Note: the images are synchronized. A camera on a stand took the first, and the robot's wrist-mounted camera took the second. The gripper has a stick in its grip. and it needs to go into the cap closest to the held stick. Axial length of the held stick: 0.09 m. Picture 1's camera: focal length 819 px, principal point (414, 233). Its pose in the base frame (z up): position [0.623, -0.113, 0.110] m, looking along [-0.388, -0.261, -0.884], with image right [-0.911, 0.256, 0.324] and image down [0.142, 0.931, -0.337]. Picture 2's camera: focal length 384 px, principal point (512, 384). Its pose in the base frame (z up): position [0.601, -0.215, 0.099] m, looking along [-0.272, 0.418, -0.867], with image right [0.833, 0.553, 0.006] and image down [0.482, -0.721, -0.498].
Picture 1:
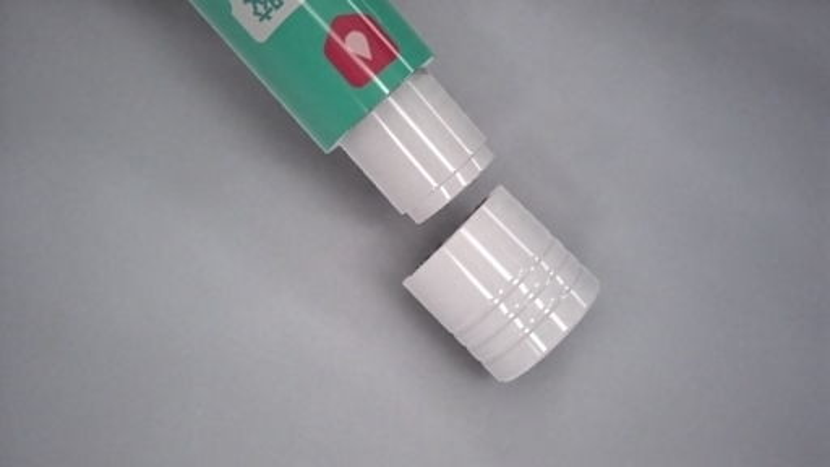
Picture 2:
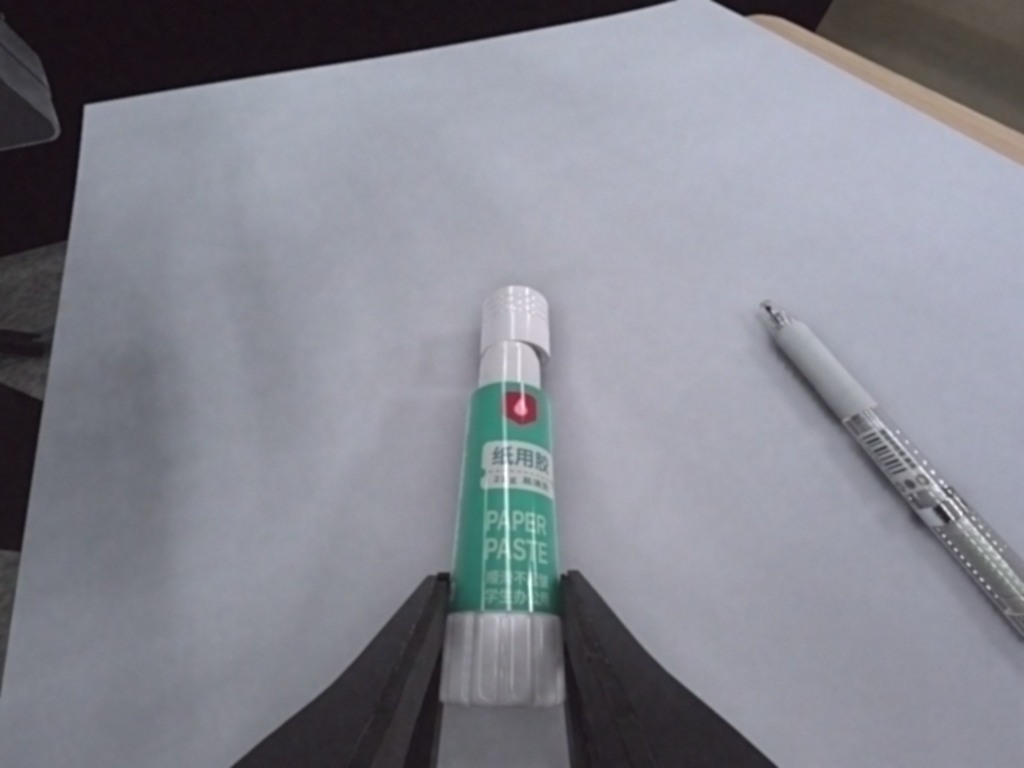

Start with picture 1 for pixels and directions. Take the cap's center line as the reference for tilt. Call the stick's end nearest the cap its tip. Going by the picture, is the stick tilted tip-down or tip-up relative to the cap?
tip-down
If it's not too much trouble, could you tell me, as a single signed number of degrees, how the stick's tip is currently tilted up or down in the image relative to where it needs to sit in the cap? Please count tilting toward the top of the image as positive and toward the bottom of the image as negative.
-3.6°
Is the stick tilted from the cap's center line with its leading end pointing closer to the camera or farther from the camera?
Farther
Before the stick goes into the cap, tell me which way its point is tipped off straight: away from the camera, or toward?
Away
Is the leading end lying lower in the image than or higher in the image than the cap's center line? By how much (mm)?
Higher, 6.1 mm
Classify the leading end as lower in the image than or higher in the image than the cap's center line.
Higher
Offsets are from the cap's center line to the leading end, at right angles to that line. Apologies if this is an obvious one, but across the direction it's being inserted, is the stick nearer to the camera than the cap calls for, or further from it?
nearer
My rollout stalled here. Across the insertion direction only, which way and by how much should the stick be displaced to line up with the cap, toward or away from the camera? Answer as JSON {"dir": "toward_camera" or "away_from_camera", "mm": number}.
{"dir": "away_from_camera", "mm": 6.9}
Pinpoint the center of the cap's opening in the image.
(451, 233)
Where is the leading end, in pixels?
(455, 189)
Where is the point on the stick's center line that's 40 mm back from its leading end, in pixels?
(298, 11)
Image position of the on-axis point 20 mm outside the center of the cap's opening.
(372, 155)
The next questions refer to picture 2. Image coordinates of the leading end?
(510, 358)
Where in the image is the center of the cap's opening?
(514, 360)
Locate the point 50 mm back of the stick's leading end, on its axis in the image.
(506, 504)
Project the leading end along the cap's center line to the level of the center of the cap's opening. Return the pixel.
(510, 346)
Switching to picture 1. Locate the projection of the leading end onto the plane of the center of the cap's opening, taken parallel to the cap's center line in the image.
(476, 210)
